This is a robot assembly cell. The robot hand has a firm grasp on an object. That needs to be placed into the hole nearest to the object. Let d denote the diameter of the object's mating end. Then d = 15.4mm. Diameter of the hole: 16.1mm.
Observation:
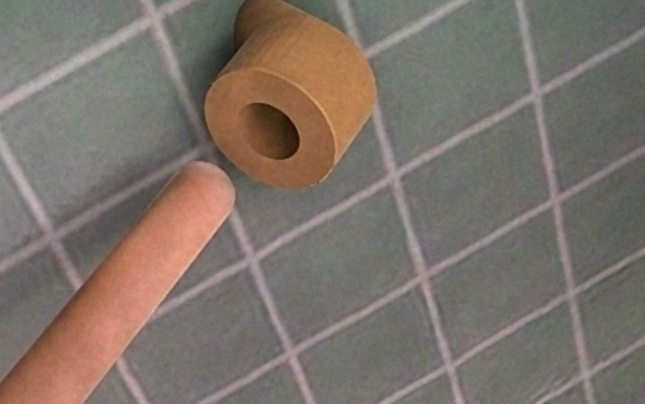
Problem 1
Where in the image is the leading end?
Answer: [211, 182]

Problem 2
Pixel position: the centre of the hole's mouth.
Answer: [267, 131]

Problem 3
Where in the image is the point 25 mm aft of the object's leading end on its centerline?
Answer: [158, 248]

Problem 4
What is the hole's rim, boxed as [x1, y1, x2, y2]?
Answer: [237, 102, 299, 159]

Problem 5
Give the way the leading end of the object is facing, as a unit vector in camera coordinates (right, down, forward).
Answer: [0.52, -0.67, 0.52]

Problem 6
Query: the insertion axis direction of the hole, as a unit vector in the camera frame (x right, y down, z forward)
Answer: [0.54, -0.72, 0.44]

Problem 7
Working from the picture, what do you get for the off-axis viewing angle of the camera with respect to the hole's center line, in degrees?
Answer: 49 deg

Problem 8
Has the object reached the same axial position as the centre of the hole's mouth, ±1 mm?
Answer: No

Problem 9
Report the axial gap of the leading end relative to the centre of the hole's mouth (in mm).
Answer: 15.1 mm

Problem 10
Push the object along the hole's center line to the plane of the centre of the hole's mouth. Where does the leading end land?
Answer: [243, 141]

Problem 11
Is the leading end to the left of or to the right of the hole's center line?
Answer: Left

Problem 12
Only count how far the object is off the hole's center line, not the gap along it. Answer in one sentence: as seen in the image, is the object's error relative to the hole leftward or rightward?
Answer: Its error is leftward.

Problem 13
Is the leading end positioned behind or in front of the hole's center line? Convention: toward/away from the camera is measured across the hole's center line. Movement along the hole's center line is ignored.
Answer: Behind

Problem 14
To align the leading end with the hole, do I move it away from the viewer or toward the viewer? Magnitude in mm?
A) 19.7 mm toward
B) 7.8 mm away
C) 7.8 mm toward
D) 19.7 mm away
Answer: C

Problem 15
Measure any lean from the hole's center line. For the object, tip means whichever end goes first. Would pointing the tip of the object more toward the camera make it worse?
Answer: No

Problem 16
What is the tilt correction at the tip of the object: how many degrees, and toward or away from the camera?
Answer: 5° toward the camera
